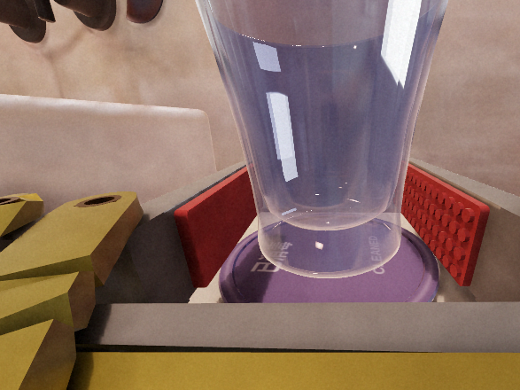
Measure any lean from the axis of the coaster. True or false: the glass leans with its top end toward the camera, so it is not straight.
True

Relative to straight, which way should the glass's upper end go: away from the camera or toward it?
Its upper end should go away from the camera.

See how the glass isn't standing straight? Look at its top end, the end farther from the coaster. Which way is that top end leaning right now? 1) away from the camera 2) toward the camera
2

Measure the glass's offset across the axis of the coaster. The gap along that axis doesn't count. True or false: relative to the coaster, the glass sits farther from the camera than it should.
True

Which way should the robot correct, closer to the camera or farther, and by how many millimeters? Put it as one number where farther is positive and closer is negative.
-6.0 mm

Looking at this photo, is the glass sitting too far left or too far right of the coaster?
It's sitting too far right.

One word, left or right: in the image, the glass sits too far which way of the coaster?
right

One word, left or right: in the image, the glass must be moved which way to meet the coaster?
left
